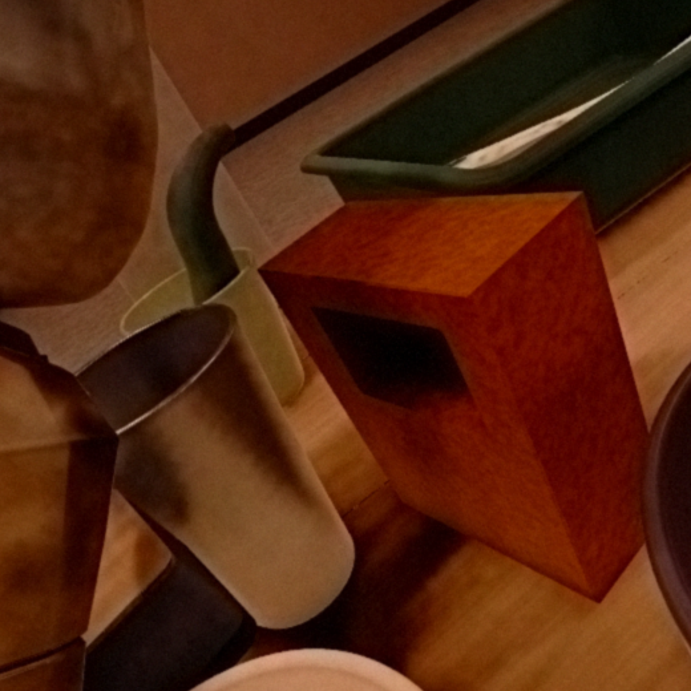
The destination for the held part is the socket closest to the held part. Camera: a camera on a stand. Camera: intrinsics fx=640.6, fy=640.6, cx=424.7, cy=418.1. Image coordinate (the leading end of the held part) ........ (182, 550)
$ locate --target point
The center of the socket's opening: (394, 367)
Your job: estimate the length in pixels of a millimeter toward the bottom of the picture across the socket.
3.6

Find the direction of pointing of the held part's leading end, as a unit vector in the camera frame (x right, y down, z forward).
[0.63, -0.71, 0.32]

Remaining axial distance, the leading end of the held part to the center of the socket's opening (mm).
72 mm

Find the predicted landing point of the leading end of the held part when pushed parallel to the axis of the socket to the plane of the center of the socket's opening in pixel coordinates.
(378, 373)

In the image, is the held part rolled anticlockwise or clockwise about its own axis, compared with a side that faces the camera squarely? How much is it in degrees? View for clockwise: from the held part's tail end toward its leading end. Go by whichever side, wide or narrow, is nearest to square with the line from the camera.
30° clockwise

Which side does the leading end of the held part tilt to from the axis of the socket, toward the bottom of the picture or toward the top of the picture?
up

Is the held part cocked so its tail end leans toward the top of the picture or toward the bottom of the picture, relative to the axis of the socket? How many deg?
4° down

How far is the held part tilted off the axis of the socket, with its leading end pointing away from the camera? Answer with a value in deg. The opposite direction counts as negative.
-3

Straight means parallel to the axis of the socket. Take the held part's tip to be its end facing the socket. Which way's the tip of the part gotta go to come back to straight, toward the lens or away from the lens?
Away

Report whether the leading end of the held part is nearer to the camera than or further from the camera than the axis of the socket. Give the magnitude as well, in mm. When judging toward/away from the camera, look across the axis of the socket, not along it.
12 mm further

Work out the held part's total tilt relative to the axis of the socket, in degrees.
5

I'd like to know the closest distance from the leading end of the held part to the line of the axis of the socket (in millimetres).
12
